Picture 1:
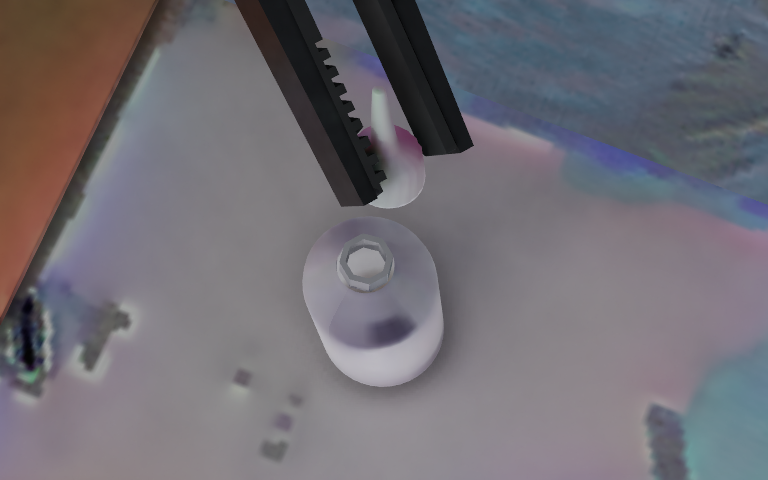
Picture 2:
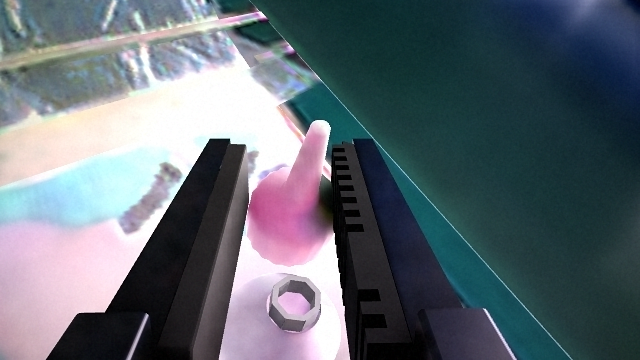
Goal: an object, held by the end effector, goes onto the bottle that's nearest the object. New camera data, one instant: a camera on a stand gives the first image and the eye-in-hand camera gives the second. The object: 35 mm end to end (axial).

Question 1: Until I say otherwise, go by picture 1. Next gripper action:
Tilt the object's top 4° right and 11° to the near side, pivoting on its bottom. Shift the object 4.0 mm left and 7.7 mm to the near side. Then guide it straight on.
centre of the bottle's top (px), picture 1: (366, 258)
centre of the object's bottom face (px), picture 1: (388, 178)
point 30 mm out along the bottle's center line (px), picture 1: (368, 216)
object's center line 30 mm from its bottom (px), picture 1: (382, 102)
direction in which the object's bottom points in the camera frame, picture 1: [0.04, 0.49, 0.87]
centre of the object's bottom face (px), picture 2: (288, 227)
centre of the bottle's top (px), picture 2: (296, 297)
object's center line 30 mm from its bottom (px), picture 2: (312, 144)
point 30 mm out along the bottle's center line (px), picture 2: (322, 228)
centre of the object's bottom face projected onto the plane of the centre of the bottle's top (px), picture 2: (264, 309)
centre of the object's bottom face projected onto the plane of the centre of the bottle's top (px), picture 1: (384, 229)
